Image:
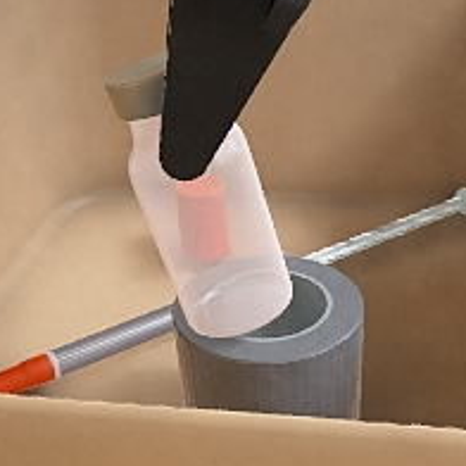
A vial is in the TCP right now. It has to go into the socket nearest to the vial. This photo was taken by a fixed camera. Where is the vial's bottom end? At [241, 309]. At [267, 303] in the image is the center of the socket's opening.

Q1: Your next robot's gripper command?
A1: Tilt the vial's top 14° to the right and 5° toward the viewer, pivoting on its lower end. Shift the vial 5.5 mm to the right and 6.1 mm away from the viewer. Then guide it straight in.
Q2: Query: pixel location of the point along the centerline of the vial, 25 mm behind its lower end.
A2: [203, 201]
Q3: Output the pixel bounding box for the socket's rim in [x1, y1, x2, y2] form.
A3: [207, 271, 327, 338]
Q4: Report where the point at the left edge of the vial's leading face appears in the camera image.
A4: [190, 324]
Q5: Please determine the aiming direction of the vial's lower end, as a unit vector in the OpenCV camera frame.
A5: [0.29, 0.79, 0.53]
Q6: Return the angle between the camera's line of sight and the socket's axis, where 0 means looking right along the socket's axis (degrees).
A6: 56°
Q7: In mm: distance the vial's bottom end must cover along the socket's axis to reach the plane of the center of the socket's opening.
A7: 2.8 mm
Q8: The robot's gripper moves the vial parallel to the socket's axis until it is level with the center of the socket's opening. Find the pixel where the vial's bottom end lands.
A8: [242, 320]
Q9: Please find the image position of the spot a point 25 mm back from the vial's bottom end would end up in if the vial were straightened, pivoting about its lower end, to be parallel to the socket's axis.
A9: [234, 201]
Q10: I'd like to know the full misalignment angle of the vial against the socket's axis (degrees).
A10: 15°
